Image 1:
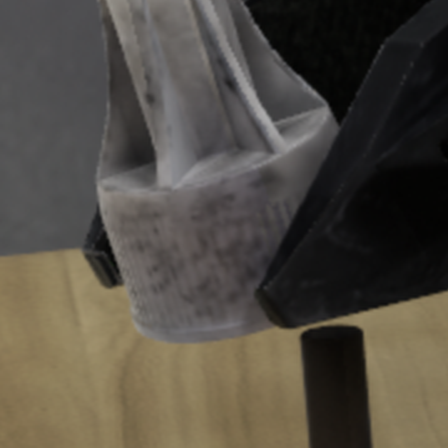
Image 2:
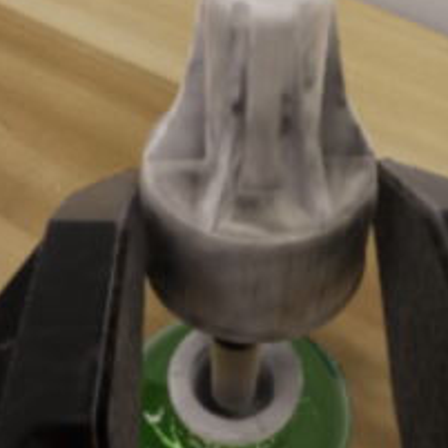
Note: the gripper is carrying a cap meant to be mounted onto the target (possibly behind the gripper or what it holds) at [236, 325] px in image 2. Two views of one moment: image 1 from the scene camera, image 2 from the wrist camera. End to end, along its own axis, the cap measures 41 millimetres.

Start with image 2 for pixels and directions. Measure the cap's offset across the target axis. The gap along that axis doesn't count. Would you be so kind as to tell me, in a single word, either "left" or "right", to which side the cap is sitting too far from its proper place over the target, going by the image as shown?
right

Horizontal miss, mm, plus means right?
2 mm

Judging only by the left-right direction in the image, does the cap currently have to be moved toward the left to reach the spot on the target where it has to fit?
Yes

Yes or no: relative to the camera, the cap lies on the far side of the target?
Yes

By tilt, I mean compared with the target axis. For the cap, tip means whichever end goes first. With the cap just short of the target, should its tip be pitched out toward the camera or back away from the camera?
Back away from the camera
